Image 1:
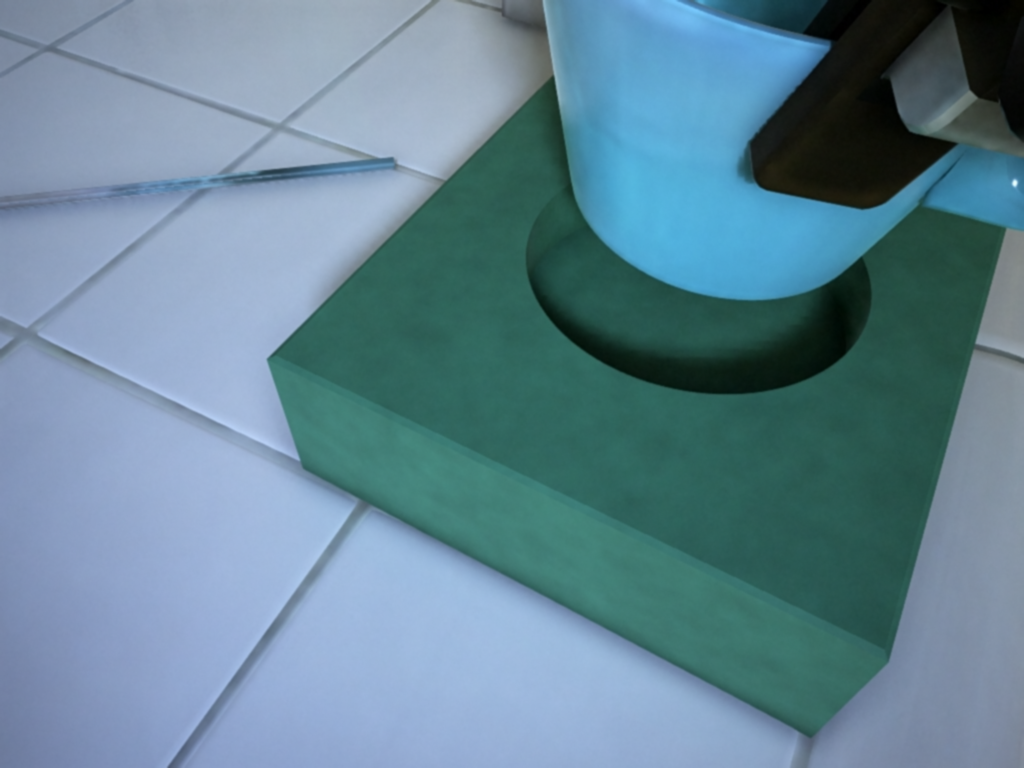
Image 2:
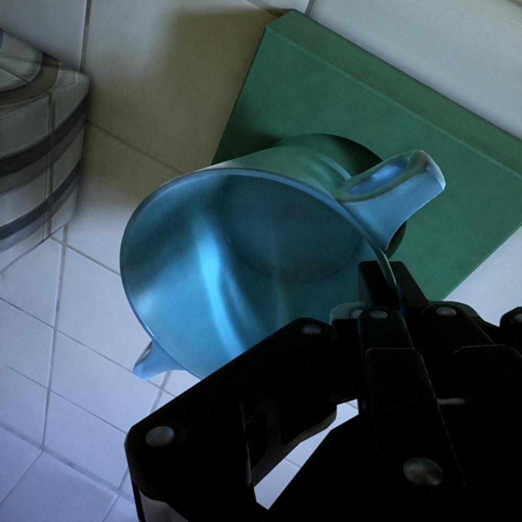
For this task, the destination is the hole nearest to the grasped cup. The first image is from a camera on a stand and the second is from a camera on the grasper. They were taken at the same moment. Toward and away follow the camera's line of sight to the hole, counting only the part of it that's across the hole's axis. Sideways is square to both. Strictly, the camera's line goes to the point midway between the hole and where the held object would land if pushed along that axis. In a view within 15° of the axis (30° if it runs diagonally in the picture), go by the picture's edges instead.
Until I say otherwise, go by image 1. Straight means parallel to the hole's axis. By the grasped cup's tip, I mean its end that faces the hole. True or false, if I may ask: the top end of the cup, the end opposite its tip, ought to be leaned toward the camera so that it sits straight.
False
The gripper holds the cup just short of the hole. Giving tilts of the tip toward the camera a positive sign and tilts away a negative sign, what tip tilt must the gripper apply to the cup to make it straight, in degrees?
+3°
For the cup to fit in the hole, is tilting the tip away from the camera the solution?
No
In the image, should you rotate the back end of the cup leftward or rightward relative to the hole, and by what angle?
Leftward, 4°
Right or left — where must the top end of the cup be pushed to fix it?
It must be pushed to the left.
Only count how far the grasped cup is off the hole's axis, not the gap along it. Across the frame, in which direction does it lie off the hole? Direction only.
right
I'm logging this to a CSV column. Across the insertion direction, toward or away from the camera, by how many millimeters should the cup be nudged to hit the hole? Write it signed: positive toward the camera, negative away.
10.8
